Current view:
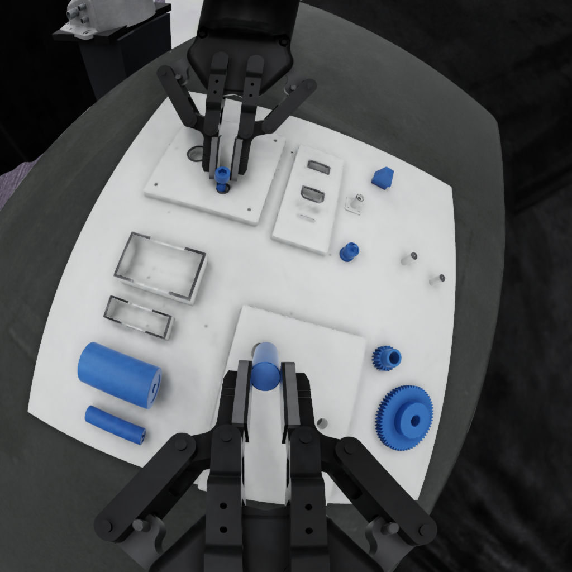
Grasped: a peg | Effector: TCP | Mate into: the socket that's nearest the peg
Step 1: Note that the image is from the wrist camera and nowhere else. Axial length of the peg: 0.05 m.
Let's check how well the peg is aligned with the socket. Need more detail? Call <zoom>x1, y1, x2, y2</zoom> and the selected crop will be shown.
<zoom>230, 310, 330, 410</zoom>
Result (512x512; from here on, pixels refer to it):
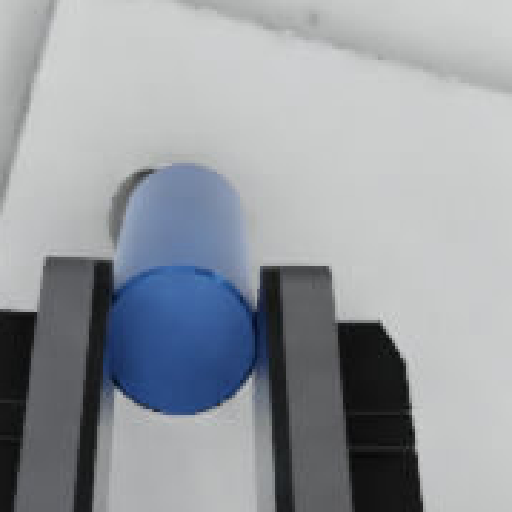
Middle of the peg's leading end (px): (185, 221)
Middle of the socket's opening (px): (166, 221)
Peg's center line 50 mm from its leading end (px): (181, 342)
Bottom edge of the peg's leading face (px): (185, 278)
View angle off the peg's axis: 14.1°
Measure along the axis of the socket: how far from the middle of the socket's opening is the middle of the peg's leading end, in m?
Hard to tell when looking along the axis: probably 0.0000 to 0.0210 m. A look from the side would help.
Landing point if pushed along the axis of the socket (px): (167, 222)
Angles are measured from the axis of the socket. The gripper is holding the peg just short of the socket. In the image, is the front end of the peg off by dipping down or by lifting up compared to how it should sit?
up
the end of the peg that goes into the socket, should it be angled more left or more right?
left
